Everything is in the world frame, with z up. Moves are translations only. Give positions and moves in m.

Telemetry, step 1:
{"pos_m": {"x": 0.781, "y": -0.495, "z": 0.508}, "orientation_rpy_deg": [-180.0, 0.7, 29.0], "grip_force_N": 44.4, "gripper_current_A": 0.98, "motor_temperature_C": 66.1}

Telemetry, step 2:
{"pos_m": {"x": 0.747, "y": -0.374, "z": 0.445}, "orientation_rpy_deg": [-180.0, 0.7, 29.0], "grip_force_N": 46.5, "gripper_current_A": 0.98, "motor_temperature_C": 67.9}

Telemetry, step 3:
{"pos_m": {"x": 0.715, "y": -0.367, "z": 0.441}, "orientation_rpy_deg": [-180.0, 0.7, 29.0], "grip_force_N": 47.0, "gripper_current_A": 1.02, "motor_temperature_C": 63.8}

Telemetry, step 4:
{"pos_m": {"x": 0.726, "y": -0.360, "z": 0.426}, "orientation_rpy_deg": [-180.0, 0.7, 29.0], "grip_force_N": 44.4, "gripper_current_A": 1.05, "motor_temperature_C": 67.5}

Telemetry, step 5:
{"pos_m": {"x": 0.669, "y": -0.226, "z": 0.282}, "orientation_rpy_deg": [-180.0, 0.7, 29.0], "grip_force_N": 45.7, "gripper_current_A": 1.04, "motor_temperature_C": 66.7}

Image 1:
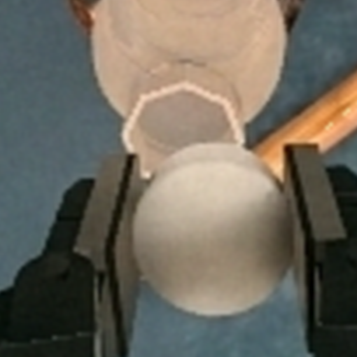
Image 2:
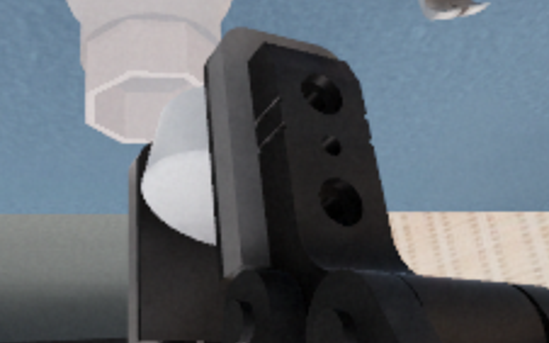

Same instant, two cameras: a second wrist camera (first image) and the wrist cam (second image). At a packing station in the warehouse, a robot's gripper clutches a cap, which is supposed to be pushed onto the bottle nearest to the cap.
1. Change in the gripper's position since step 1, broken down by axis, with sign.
{"x": -0.112, "y": 0.269, "z": -0.226}
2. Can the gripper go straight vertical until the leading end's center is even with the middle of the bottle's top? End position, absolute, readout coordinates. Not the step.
{"x": 0.669, "y": -0.226, "z": 0.276}
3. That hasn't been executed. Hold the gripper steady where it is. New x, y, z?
{"x": 0.669, "y": -0.226, "z": 0.282}
